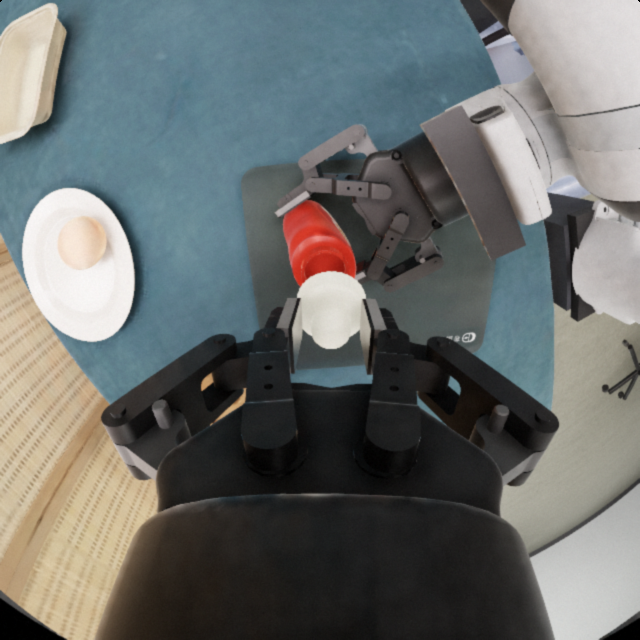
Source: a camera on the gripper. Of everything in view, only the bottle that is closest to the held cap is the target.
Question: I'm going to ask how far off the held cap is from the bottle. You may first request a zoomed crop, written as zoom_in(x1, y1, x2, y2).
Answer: zoom_in(230, 230, 380, 380)
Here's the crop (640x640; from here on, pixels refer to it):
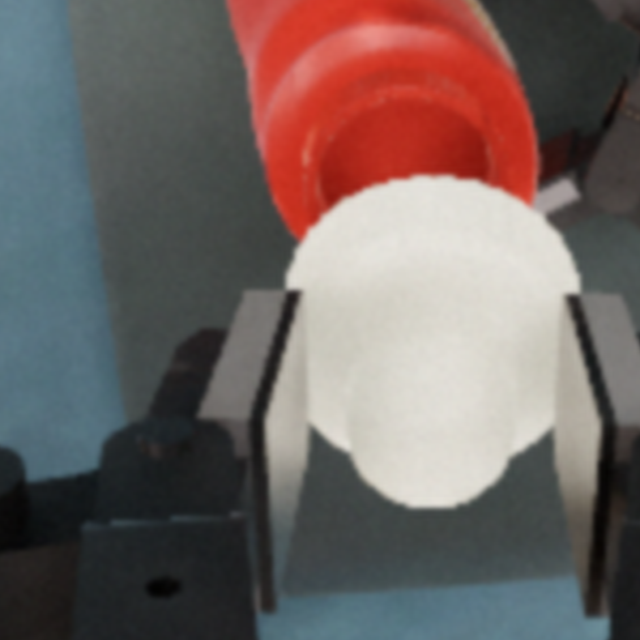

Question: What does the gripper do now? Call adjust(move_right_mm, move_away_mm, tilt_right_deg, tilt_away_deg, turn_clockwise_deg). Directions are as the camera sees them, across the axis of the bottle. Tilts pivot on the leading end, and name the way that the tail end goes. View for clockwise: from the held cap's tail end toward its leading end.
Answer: adjust(-0.1, -9.4, 7, -12, 0)
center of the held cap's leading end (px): x=432, y=302
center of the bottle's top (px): x=407, y=186
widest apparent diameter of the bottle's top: 210 px
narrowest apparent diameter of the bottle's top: 198 px
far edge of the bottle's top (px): x=427, y=282
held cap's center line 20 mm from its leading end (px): x=431, y=399
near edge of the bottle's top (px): x=386, y=86
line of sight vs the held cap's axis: 35°
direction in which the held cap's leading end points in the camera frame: [0.04, -0.63, 0.78]
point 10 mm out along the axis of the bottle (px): x=412, y=208
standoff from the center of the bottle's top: 21.9 mm
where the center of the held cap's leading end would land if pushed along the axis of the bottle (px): x=420, y=246
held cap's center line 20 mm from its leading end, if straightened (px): x=446, y=366
